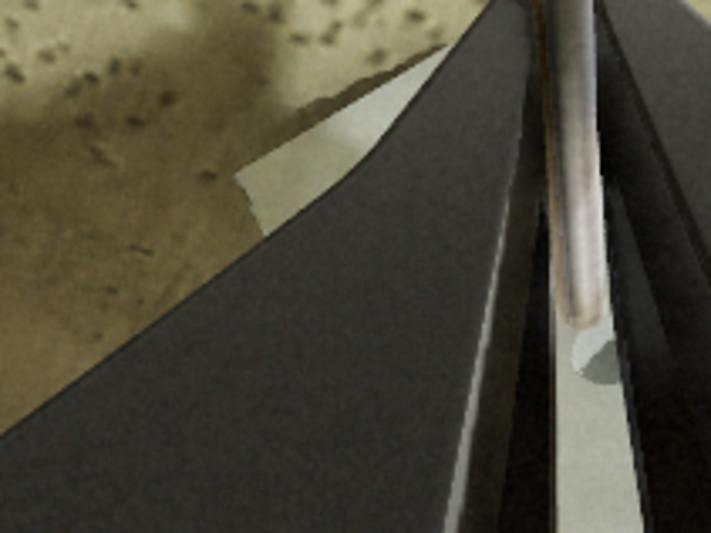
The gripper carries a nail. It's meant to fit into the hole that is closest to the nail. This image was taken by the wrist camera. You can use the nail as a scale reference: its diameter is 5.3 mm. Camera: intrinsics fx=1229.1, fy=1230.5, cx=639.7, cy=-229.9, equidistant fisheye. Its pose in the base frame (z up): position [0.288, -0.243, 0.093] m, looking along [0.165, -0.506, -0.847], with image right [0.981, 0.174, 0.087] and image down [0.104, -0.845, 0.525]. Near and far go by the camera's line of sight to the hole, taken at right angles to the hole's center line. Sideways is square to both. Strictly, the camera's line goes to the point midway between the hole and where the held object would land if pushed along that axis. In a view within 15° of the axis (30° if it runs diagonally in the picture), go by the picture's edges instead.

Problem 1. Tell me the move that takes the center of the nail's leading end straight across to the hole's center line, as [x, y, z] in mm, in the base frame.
[-0.1, 0.0, -3.3]
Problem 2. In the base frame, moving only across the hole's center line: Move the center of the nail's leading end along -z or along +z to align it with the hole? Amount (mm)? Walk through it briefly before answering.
Move right ≈ 1.0 mm, along [0.87, 0.37, -0.32]
Move farther from the camera ≈ 3.1 mm, along [-0.30, -0.13, -0.95]
z: 1.0 × -0.32 + 3.1 × -0.95 = -3.3 mm
Final answer: 3.3 mm -z
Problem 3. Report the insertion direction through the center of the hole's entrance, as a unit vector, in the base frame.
[0.39, -0.92, 0.00]
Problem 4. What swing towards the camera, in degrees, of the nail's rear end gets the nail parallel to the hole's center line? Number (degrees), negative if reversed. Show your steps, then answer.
Leading end at (581, 311)
30 mm back along its center line: (571, 153)
If it were straight, that would be at (487, 124)
The difference has a component of 52.5 px closer to the camera
At about 8.78 px/mm, that's 52.5 / 8.78 = 6.0 mm
Its rear end leans asin(6.0 / 30) = 12° that way, so its leading end points farther from the camera
Final answer: -12
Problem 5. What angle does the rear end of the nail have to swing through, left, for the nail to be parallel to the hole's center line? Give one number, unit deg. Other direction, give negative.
10
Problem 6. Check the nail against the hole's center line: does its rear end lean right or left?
Right
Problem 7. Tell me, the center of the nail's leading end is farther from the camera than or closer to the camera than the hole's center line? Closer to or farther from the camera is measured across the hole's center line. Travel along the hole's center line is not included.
Closer
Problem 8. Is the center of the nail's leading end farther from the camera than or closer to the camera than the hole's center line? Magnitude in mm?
3.1 mm closer
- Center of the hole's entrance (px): (611, 349)
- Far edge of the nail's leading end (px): (571, 289)
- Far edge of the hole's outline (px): (596, 320)
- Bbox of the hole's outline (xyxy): [572, 315, 651, 384]
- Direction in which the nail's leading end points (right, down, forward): [-0.01, 0.77, 0.64]
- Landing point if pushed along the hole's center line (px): (614, 374)
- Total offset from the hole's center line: 3.3 mm
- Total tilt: 15 degrees
